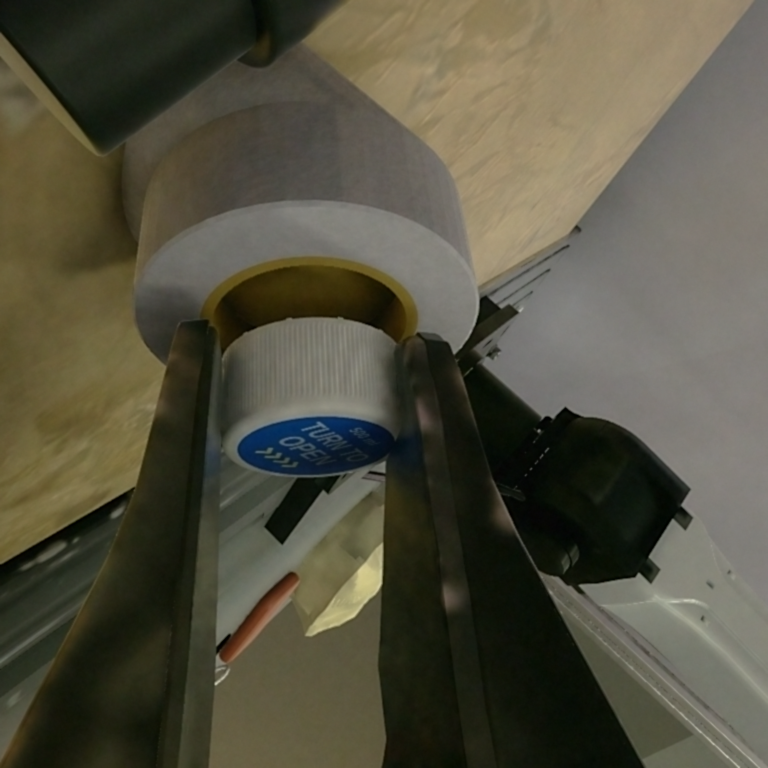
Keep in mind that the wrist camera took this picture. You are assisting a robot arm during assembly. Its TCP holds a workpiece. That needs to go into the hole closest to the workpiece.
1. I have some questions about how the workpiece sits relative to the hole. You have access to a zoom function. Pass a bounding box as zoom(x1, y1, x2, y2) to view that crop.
zoom(180, 200, 510, 530)
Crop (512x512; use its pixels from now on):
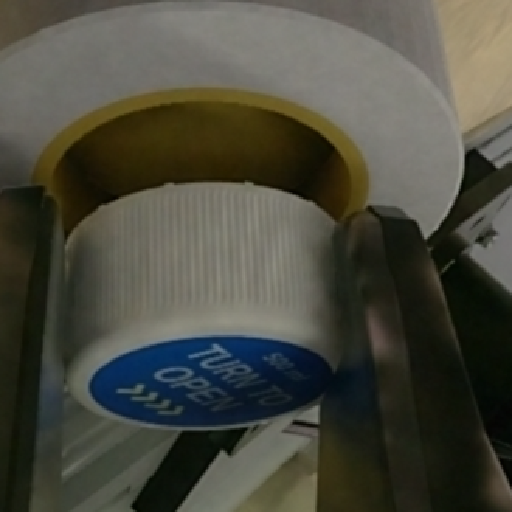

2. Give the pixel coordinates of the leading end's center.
(206, 255)

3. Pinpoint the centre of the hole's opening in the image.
(203, 199)

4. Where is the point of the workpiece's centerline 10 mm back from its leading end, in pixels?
(210, 338)

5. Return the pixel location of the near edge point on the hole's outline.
(199, 100)

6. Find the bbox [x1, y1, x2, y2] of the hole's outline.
[49, 101, 351, 275]

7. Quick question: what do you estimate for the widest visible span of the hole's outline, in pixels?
302

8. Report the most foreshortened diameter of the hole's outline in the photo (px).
174

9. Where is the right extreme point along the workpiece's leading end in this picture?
(343, 249)

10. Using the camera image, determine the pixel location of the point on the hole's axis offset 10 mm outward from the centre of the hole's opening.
(206, 280)

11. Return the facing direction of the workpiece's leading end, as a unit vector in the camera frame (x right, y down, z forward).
[-0.09, -0.89, 0.45]

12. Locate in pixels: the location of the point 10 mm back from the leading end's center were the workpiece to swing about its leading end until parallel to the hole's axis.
(209, 336)

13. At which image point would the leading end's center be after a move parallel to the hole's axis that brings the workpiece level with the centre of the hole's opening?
(205, 232)

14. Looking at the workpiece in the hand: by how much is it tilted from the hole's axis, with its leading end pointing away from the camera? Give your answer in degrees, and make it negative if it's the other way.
-3

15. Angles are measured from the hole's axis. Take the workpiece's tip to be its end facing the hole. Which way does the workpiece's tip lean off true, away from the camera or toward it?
Toward

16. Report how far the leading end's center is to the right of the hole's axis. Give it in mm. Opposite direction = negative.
0.1

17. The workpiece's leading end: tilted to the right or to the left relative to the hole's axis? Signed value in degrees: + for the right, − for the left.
0

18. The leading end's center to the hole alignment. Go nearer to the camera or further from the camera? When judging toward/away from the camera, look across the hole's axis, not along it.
nearer

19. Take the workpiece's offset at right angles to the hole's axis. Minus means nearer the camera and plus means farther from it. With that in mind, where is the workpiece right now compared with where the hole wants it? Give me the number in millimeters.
+6.3 mm
